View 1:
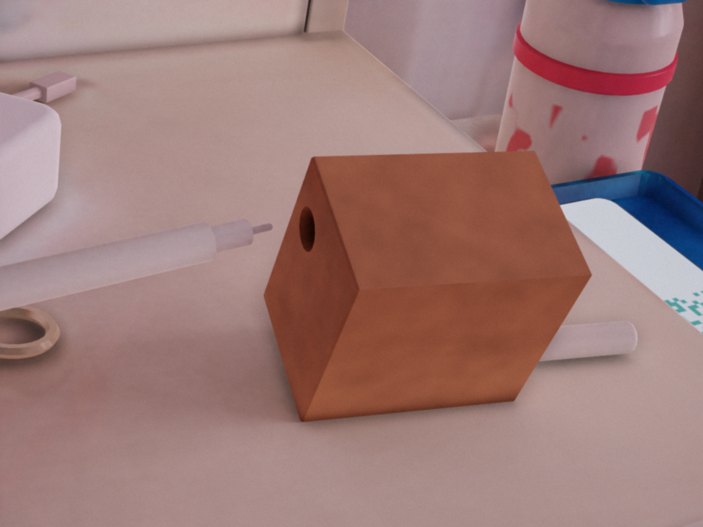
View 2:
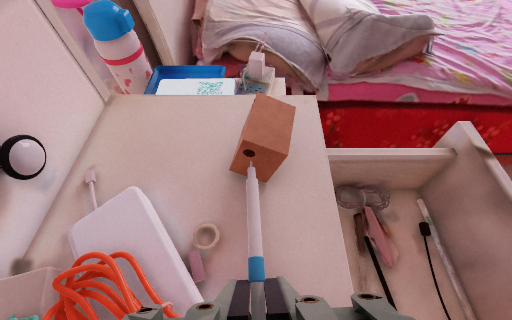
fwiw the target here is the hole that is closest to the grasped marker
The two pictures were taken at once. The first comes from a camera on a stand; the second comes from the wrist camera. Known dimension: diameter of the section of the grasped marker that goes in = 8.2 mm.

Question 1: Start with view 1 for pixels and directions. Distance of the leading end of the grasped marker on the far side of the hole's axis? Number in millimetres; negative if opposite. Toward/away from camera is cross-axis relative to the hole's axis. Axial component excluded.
-5
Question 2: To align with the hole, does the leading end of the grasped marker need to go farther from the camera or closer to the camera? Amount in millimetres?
5 mm farther
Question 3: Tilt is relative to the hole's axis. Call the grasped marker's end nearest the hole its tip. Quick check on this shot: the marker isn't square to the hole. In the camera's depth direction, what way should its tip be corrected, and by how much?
Toward the camera, 12°
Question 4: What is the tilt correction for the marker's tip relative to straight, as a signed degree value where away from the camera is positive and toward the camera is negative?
-12°
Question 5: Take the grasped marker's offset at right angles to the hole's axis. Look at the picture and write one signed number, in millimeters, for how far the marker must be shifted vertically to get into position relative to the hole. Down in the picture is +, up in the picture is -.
+1 mm
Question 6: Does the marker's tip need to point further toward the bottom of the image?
Yes
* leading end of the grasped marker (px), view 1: (272, 226)
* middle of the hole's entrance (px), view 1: (307, 229)
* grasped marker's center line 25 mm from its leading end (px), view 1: (165, 250)
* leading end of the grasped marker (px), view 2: (251, 161)
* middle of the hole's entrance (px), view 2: (249, 153)
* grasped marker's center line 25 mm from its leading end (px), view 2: (252, 192)
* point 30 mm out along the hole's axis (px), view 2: (239, 187)
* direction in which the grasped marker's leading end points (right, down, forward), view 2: [-0.05, -0.83, 0.55]
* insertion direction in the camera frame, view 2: [0.20, -0.80, 0.56]
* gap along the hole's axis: 9 mm
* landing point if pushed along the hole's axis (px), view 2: (253, 151)
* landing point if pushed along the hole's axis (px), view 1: (314, 224)
